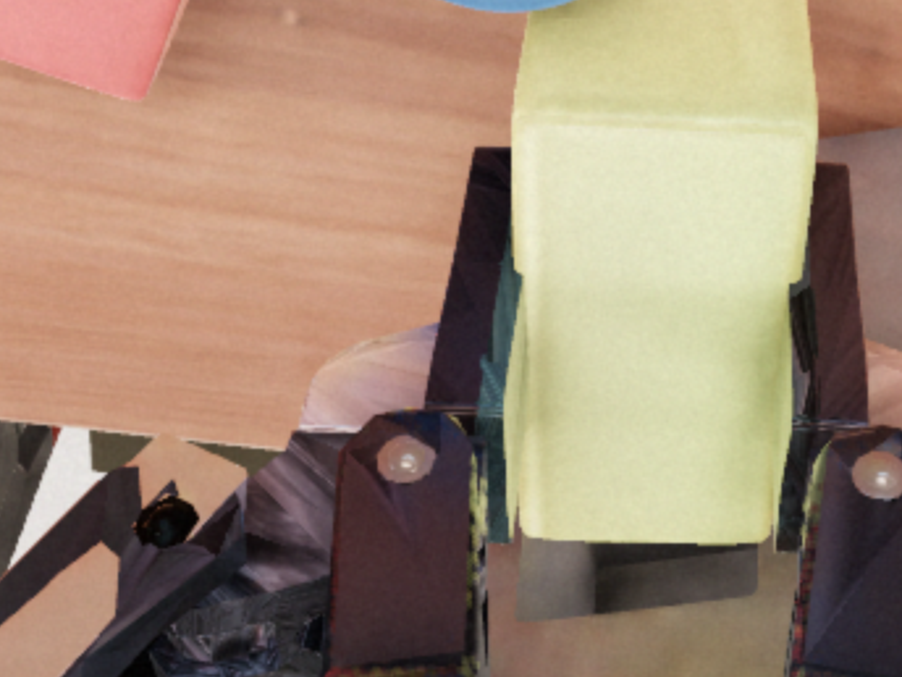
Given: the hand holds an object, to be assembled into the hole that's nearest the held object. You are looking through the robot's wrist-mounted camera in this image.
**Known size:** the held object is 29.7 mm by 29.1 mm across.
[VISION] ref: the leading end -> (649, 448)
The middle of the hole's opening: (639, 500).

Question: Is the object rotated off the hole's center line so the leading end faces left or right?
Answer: left
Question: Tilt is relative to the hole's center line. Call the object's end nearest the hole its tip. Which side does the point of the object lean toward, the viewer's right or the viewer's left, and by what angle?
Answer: The viewer's left, 14.5°
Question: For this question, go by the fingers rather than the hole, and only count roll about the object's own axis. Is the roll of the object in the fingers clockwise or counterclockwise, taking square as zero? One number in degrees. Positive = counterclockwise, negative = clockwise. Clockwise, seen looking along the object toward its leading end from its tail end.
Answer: +0.7
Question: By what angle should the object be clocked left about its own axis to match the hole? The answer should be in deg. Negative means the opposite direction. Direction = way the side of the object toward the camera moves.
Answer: +0.1
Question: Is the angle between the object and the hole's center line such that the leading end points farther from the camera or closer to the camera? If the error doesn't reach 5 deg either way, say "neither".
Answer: neither
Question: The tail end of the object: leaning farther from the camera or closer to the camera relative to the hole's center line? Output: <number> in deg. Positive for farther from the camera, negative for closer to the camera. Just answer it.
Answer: +0.8
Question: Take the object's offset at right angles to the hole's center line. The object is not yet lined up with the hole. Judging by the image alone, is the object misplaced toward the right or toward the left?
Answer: Toward the right
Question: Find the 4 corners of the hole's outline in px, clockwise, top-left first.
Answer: (534, 418), (752, 389), (759, 595), (513, 624)
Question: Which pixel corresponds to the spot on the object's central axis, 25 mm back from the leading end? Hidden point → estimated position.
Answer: (656, 296)
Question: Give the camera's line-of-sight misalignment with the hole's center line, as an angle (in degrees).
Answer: 37.1
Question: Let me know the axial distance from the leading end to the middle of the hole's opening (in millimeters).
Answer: 9.7
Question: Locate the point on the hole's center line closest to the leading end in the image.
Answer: (622, 454)
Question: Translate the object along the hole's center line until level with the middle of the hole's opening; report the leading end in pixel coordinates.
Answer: (665, 495)
